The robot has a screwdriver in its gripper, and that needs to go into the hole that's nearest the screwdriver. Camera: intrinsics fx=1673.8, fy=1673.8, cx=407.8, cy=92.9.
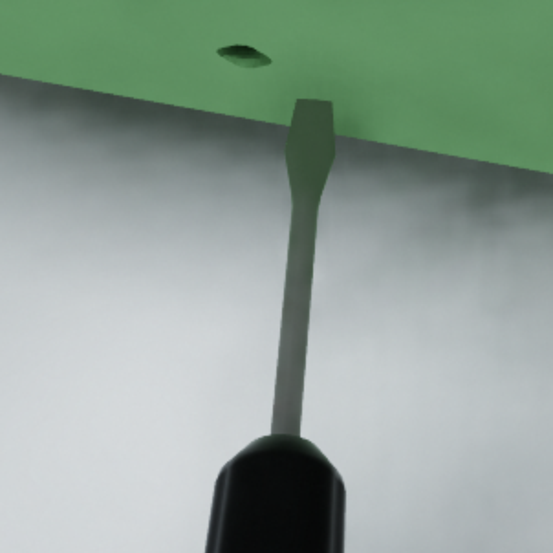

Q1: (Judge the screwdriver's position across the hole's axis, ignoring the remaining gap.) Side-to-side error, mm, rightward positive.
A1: 9.2 mm

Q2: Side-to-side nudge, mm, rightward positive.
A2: -9.2 mm

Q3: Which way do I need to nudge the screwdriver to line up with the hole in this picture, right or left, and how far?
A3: Left, 9.2 mm

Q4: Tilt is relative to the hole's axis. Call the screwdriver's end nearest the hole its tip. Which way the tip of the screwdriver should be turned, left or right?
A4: It should be turned to the right.

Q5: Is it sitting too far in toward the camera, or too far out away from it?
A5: Too far in toward the camera

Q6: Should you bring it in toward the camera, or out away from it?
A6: Out away from it

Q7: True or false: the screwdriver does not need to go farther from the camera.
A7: False
